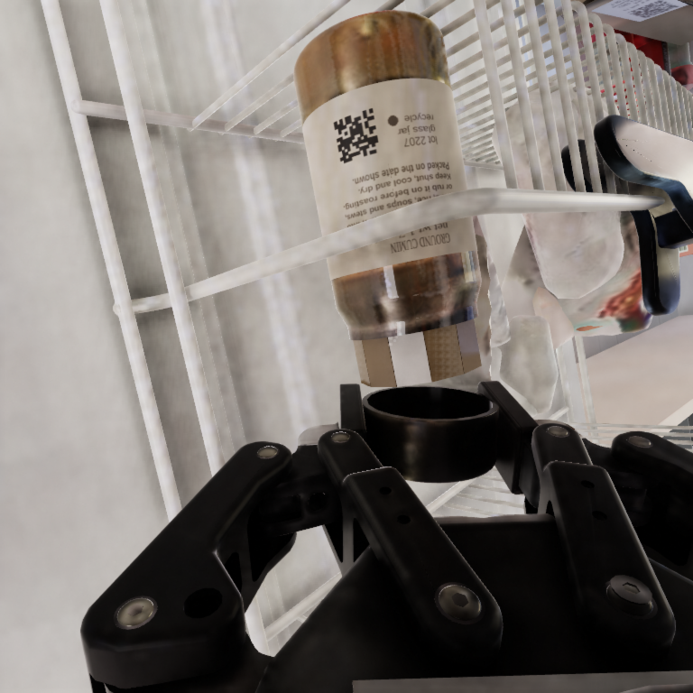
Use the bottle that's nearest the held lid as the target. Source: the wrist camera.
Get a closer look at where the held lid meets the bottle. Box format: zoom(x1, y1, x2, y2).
zoom(310, 310, 520, 520)
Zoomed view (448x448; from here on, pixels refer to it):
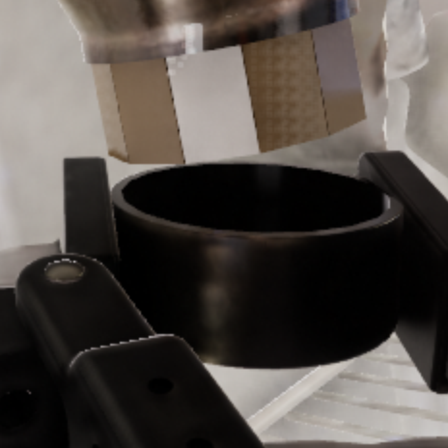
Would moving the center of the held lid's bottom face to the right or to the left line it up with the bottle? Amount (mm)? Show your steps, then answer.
Leading end at (252, 193), bottle at (237, 131)
Gap along the axis ≈ 10.2 mm
Pushed straight on, it lands at (240, 128)
Its miss has a component of 4.4 px to the right
Scale that way ≈ 6.71 px/mm
Offset = 4.4 / 6.71 = 0.7 mm
=> 0.7 mm left
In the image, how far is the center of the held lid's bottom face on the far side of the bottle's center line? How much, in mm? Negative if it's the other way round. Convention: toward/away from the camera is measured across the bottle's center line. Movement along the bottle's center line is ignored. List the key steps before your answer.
Leading end at (252, 193), bottle at (237, 131)
Gap along the axis ≈ 10.2 mm
Pushed straight on, it lands at (240, 128)
Its miss has a component of 2.9 px further from the camera
Scale that way ≈ 1.13 px/mm
Offset = 2.9 / 1.13 = 2.6 mm
=> +2.6
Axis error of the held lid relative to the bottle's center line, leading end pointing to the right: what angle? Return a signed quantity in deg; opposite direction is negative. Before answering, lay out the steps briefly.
Leading end at (252, 193)
10 mm back along its center line: (251, 256)
If it were straight, that would be at (264, 256)
The difference has a component of 12.6 px to the left
At about 6.57 px/mm, that's 12.6 / 6.57 = 1.9 mm
Its tail end leans asin(1.9 / 10) = 11° that way, so its leading end points to the right
=> +11
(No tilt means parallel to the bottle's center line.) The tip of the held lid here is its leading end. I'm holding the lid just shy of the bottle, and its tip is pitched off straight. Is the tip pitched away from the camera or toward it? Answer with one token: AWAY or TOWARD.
TOWARD
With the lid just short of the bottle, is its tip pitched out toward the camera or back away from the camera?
Out toward the camera
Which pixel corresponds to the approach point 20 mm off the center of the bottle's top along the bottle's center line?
(260, 260)
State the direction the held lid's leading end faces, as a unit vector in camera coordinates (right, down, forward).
[-0.01, -0.99, -0.15]
